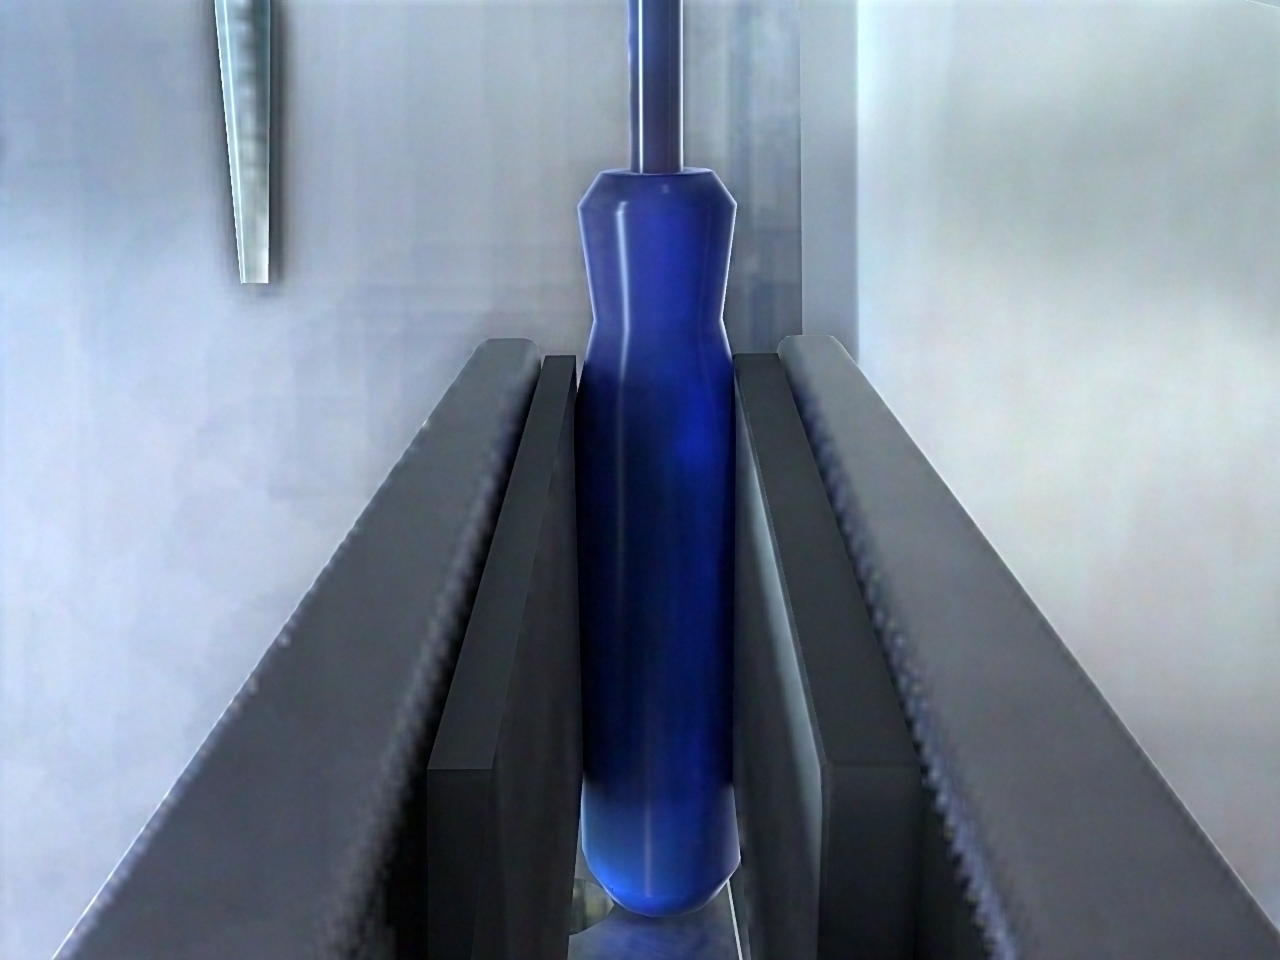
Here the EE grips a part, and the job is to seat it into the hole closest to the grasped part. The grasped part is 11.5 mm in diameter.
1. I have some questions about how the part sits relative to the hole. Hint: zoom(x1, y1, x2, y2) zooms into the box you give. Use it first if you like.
zoom(340, 230, 1070, 960)
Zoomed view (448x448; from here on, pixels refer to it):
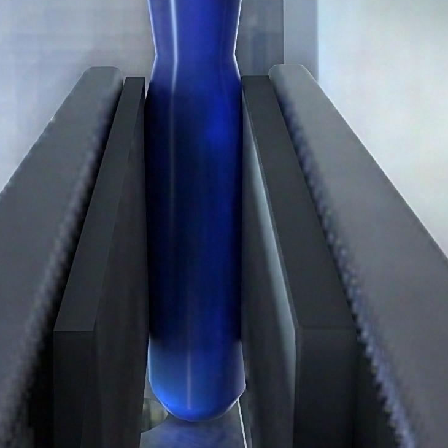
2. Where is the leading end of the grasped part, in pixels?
x=198, y=401
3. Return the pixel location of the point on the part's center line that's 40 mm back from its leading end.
x=196, y=64
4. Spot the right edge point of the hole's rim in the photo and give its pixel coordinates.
x=168, y=413
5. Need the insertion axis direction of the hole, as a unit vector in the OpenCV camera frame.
[0.02, 1.00, 0.08]
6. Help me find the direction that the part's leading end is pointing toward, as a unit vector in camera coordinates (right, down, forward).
[0.01, 0.95, 0.31]
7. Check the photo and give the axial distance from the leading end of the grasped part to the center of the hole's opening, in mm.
1.3 mm
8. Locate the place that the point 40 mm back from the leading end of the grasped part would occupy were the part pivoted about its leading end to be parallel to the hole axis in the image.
x=192, y=57
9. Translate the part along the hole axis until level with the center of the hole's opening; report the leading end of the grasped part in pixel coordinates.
x=198, y=412
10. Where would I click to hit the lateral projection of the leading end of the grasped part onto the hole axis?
x=113, y=403
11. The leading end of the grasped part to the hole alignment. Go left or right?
left
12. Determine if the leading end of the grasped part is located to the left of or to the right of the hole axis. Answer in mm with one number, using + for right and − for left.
9.9
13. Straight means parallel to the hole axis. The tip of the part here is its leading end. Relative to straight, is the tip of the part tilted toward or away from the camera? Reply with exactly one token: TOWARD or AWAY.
AWAY
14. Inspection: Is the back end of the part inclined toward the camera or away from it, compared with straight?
The back end is inclined 13° toward the camera.
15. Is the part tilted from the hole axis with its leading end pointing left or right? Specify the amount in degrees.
0°
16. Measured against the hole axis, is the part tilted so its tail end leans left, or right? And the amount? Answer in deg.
0°
